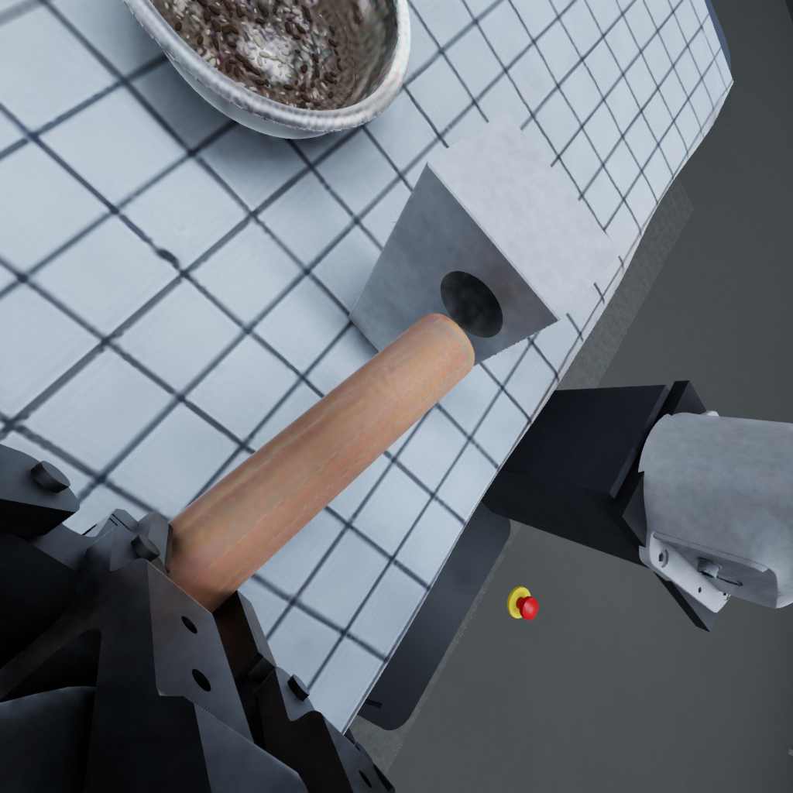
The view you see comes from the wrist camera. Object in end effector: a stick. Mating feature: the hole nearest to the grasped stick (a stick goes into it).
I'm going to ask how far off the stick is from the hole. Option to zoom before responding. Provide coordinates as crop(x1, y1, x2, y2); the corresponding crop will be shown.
crop(180, 240, 560, 620)
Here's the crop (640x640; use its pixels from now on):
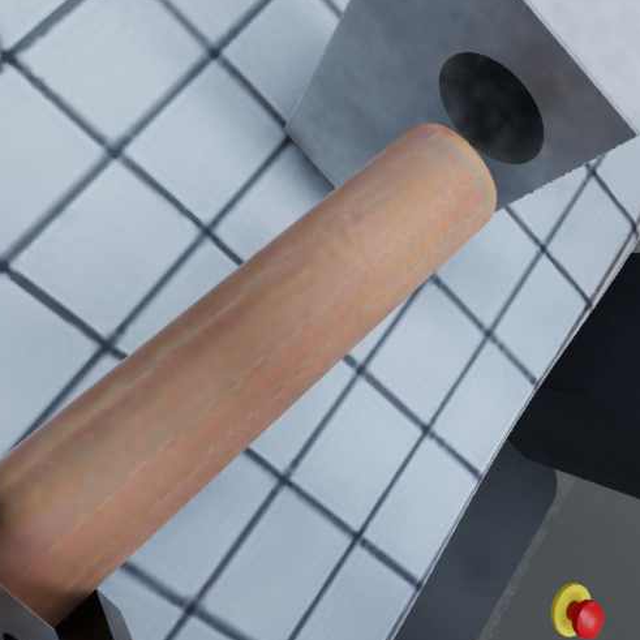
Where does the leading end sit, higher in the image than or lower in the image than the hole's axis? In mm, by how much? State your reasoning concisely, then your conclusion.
Leading end at (457, 167), hole at (489, 111)
Gap along the axis ≈ 15.3 mm
Pushed straight in, it lands at (497, 129)
Its miss has a component of 19.4 px down in the image
Scale that way ≈ 4.28 px/mm
Offset = 19.4 / 4.28 = 4.5 mm
Answer: Lower, 4.5 mm
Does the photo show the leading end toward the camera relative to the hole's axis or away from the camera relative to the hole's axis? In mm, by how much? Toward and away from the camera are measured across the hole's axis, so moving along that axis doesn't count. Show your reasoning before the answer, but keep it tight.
Leading end at (457, 167), hole at (489, 111)
Gap along the axis ≈ 15.3 mm
Pushed straight in, it lands at (497, 129)
Its miss has a component of 6.7 px away from the camera
Scale that way ≈ 2.77 px/mm
Offset = 6.7 / 2.77 = 2.4 mm
Answer: Away, 2.4 mm
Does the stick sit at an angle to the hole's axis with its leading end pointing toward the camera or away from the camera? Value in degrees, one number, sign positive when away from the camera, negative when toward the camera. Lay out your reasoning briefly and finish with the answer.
If it were straight, the stick would be seen about 57° from end-on
It's seen about 58° from end-on
Its back end leans 58 - 57 = 1° away from the camera, so its leading end points toward the camera
Answer: -1
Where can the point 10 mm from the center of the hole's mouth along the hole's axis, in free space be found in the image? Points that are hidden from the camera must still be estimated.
(462, 135)
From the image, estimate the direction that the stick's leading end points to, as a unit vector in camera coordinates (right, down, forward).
[0.71, -0.62, 0.34]
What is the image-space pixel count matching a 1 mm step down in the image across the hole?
4.3
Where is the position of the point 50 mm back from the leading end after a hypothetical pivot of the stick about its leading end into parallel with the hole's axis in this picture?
(300, 315)
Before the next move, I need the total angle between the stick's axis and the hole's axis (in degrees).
3°
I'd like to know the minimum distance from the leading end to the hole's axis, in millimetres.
5.1 mm
